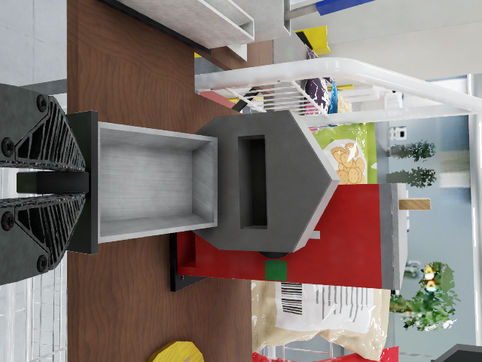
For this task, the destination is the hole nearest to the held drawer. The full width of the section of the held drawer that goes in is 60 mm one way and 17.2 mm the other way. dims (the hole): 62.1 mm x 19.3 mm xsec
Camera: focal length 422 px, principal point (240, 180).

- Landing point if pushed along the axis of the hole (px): (209, 181)
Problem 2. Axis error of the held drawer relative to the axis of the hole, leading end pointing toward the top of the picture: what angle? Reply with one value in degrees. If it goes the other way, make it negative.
0
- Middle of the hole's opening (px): (252, 182)
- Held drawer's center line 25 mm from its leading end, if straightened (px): (189, 182)
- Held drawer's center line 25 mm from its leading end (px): (182, 182)
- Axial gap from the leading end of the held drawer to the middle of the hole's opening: 3 mm
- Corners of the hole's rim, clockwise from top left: (237, 136), (264, 134), (267, 229), (240, 228)
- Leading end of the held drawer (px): (207, 181)
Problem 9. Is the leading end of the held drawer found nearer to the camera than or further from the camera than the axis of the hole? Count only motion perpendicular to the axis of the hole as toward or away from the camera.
Further
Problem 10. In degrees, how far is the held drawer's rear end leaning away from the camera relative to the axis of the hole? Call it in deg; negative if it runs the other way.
+12
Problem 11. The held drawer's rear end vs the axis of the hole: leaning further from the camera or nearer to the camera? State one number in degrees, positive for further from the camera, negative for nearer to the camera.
+12
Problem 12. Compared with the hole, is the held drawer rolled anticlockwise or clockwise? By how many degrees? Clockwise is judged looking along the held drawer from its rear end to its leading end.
2° clockwise
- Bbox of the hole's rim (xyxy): [237, 134, 267, 229]
